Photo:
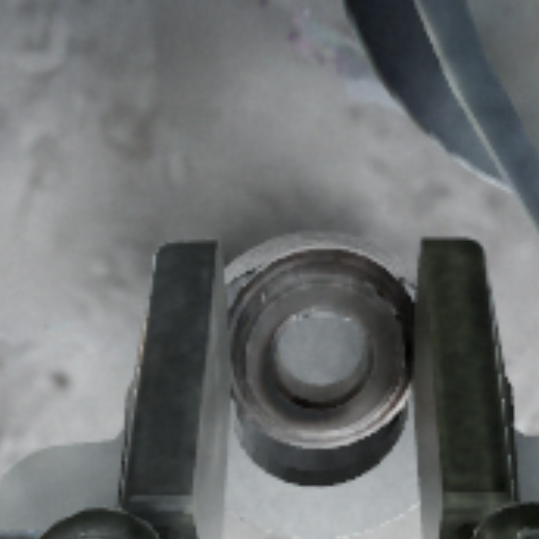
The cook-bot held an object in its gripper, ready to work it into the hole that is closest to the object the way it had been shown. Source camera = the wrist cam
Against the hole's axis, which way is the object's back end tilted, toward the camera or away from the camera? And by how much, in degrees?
5° toward
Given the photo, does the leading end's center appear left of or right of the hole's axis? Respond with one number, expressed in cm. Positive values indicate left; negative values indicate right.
-0.03
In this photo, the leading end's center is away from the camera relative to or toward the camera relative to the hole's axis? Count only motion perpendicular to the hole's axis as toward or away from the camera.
Toward
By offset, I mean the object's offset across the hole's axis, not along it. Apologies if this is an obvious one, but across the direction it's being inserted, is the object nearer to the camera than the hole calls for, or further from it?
nearer
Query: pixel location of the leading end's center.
[321, 341]
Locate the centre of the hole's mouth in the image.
[319, 403]
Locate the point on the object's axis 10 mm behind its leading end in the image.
[321, 357]
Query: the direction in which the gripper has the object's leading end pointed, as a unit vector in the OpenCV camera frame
[-0.02, -0.18, 0.98]
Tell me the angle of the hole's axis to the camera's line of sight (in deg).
19
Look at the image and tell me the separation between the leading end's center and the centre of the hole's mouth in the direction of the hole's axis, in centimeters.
1.22
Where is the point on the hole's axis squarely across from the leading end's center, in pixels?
[319, 434]
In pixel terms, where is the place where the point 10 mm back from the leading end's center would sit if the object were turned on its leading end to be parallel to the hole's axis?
[321, 364]
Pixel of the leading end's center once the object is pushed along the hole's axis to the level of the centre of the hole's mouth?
[321, 318]
